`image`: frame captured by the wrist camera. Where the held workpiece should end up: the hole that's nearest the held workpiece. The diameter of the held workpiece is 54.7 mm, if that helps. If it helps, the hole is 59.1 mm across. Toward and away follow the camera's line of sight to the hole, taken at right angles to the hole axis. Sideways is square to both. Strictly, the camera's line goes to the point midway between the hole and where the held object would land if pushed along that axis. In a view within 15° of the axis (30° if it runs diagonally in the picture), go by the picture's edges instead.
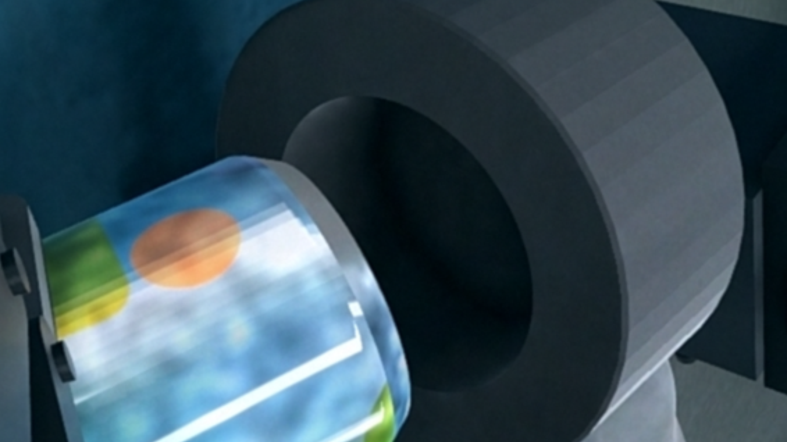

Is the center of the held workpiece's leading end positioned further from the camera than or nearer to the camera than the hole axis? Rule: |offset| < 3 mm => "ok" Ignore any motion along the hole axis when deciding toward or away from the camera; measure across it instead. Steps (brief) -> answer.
Leading end at [334, 293], hole at [396, 250]
Gap along the axis ≈ 23.5 mm
Pushed straight in, it lands at [422, 235]
Its miss has a component of 29.6 px nearer to the camera
Scale that way ≈ 3.72 px/mm
Offset = 29.6 / 3.72 = 8.0 mm
Answer: Nearer
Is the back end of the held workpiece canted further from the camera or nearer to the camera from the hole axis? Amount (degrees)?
22 degrees further
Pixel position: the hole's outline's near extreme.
[495, 184]
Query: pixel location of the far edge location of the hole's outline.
[315, 304]
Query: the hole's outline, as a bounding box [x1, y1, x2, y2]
[278, 96, 532, 392]
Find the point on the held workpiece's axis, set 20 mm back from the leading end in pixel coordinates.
[226, 346]
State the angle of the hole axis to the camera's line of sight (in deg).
49
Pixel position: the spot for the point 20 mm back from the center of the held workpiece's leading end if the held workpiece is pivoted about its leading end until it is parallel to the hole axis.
[249, 349]
